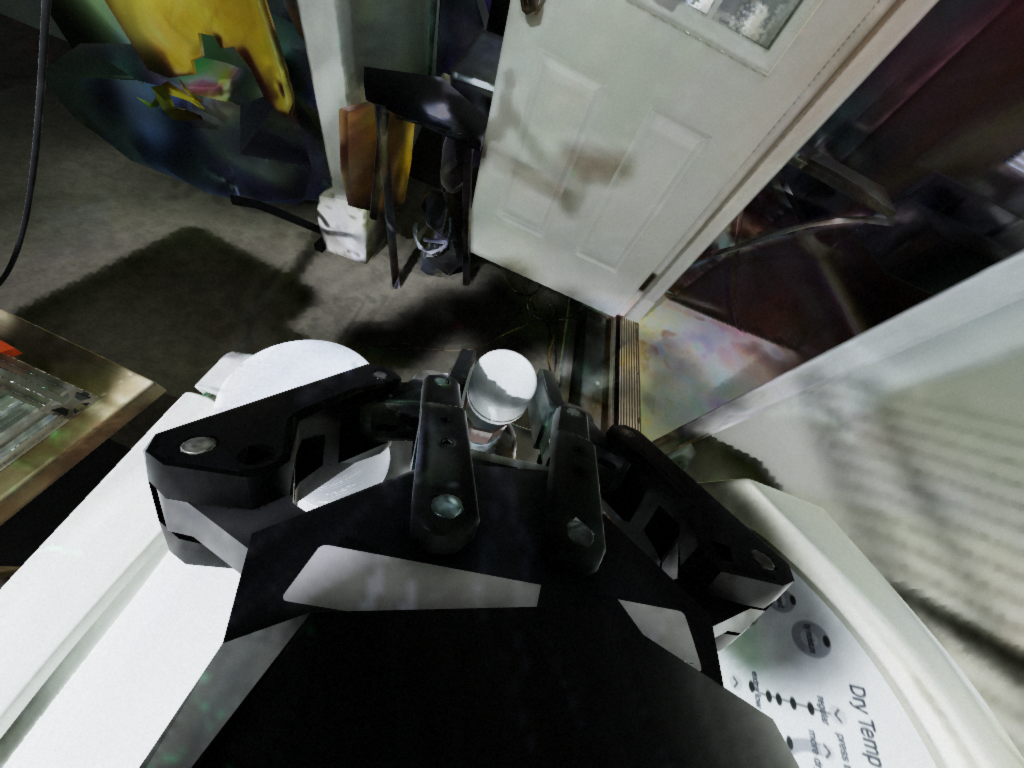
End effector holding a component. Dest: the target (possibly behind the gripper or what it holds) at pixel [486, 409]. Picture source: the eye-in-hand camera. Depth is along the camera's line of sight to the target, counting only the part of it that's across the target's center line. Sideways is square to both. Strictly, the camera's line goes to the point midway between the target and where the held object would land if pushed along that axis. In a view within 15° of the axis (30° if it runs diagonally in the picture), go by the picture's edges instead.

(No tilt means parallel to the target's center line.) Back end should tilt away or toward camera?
away

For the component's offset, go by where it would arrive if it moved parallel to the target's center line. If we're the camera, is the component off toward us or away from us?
away from us

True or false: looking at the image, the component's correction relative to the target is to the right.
False

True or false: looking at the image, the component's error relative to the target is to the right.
True
